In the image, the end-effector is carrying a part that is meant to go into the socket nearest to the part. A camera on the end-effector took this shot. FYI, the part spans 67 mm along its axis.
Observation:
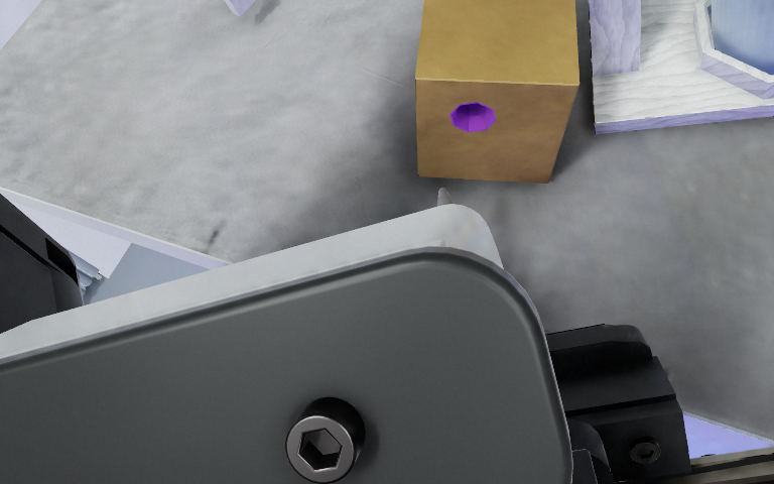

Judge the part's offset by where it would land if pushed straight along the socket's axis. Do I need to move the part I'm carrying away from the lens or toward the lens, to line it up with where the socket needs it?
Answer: I need to move it toward the lens.
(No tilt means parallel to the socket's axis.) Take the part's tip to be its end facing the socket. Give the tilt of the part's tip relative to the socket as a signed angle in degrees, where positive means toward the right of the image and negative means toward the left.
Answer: -12°
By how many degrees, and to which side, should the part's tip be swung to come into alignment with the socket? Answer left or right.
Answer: 12 degrees, right
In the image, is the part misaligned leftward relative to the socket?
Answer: Yes
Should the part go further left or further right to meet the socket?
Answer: right
